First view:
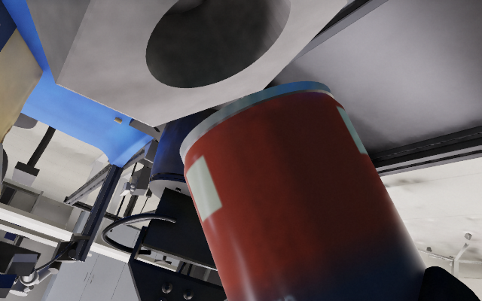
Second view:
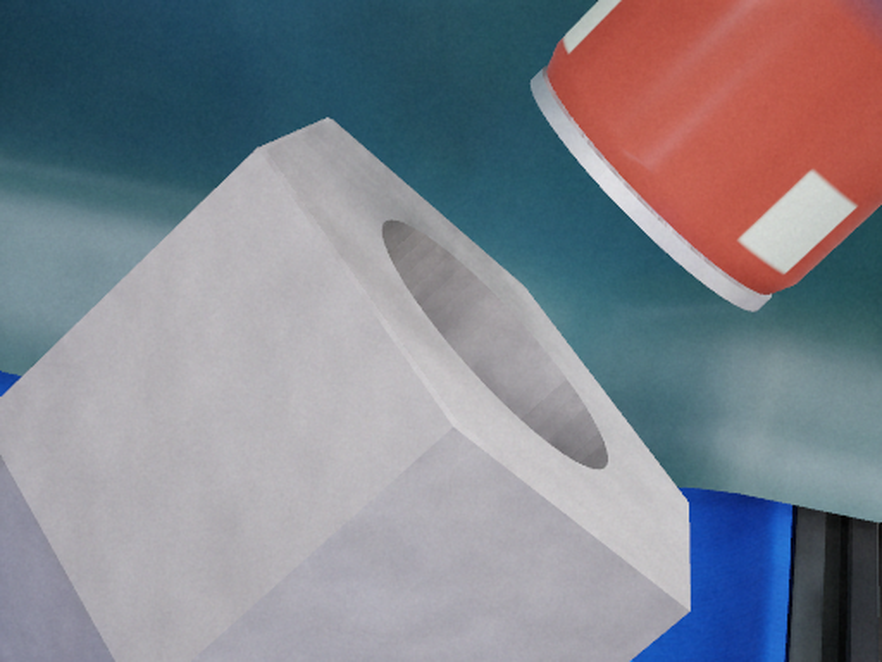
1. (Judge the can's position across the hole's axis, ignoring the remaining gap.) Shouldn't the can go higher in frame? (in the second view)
No
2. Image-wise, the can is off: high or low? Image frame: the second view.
High
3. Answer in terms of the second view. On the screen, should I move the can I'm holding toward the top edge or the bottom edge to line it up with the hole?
bottom
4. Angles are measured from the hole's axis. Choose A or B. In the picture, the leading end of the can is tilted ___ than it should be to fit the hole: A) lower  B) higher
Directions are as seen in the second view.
A
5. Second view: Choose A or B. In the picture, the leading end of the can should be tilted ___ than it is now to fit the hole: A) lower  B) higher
B
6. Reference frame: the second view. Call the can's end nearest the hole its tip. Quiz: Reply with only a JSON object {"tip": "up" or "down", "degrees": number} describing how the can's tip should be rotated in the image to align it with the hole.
{"tip": "up", "degrees": 2}
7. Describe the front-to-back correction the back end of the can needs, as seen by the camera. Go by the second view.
Leaning away from the camera
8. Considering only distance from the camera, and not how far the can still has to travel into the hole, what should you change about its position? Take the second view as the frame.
Move it farther from the camera
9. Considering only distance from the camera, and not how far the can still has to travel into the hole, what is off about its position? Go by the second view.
It is too close to the camera
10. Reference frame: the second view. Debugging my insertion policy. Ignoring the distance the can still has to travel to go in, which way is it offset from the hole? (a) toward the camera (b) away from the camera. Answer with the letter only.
a
